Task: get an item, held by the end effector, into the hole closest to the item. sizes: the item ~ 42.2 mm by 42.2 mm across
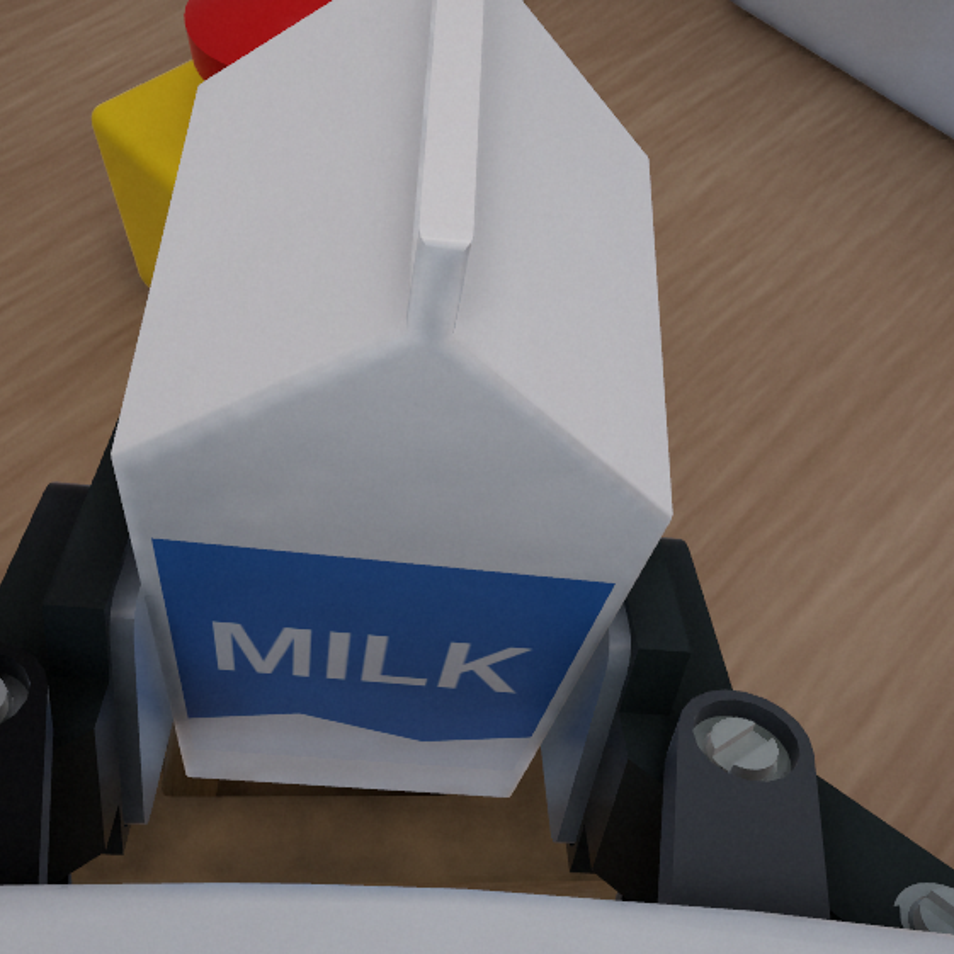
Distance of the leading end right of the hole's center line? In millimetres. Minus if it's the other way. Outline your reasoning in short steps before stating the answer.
Leading end at [365, 642], hole at [318, 664]
Gap along the axis ≈ 23.5 mm
Pushed straight in, it lands at [374, 709]
Its miss has a component of 46.8 px right
Scale that way ≈ 6.42 px/mm
Offset = 46.8 / 6.42 = 7.3 mm
Answer: 7.3
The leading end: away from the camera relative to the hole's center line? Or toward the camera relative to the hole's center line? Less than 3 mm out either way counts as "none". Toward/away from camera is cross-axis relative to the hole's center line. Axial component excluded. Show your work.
Leading end at [365, 642], hole at [318, 664]
Gap along the axis ≈ 23.5 mm
Pushed straight in, it lands at [374, 709]
Its miss has a component of 55.0 px toward the camera
Scale that way ≈ 5.75 px/mm
Offset = 55.0 / 5.75 = 9.6 mm
Answer: toward
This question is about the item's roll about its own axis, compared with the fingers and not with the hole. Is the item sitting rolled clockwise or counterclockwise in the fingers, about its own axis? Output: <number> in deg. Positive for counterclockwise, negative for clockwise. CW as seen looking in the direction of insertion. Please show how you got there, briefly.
Across its leading end, its midline runs from [209, 629] to [513, 655]
Square in the fingers, that would run from [209, 630] to [513, 653]
So it's rolled about 1° clockwise
Answer: -1
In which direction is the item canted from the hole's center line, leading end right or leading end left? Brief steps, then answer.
Leading end at [365, 642]
50 mm back along its center line: [396, 435]
If it were straight, that would be at [335, 419]
The difference has a component of 56.1 px right
At about 9.99 px/mm, that's 56.1 / 9.99 = 5.6 mm
Its top leans asin(5.6 / 50) = 6° that way, so its leading end points left
Answer: left
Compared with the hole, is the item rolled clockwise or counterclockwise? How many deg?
clockwise, 2 degrees
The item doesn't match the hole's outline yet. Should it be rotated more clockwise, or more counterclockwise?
It should be rotated more counterclockwise.
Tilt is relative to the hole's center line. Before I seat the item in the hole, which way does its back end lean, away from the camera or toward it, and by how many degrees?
Toward the camera, by 3 degrees.
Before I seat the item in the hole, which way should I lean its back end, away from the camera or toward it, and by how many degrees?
Away from the camera, by 3 degrees.
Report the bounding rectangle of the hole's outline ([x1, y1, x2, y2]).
[159, 547, 455, 796]
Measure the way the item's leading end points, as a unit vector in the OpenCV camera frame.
[-0.19, 0.49, 0.85]
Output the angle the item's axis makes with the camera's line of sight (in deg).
25 degrees
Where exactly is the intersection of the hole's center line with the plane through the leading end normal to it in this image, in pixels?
[302, 592]
